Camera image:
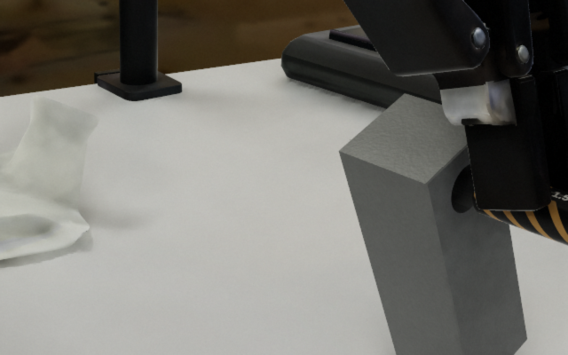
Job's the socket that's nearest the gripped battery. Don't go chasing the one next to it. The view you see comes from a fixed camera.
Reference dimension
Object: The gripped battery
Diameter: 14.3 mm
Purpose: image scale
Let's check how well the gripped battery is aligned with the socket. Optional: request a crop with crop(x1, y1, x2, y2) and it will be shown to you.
crop(378, 60, 568, 250)
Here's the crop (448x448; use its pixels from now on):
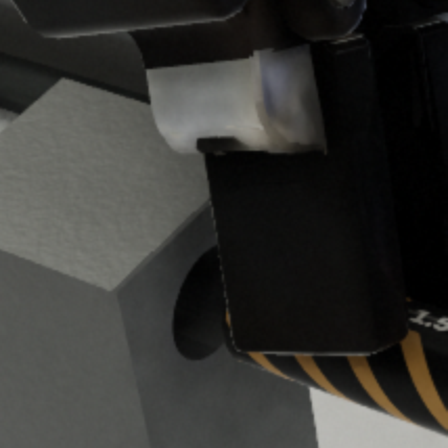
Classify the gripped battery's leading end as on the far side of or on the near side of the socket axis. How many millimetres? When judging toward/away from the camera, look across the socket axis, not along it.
3 mm to the near side
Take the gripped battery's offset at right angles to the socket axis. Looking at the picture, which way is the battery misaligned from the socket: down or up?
Up
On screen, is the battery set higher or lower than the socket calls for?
higher
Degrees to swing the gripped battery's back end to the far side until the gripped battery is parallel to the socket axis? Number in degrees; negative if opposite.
0
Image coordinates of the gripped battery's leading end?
[252, 306]
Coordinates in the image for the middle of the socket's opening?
[210, 302]
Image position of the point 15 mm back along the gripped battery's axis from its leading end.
[353, 340]
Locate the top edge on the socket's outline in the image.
[232, 244]
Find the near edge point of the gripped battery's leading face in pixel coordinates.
[225, 296]
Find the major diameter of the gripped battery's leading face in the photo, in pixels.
112
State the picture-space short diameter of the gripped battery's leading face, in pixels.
57
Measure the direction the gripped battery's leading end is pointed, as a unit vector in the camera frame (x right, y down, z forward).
[-0.70, -0.28, 0.66]
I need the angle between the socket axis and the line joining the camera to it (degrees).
59
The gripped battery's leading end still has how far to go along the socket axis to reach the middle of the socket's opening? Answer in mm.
8 mm
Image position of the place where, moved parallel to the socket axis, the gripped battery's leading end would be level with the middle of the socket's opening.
[203, 288]
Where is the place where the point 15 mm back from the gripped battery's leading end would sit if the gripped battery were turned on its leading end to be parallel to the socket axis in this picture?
[352, 343]
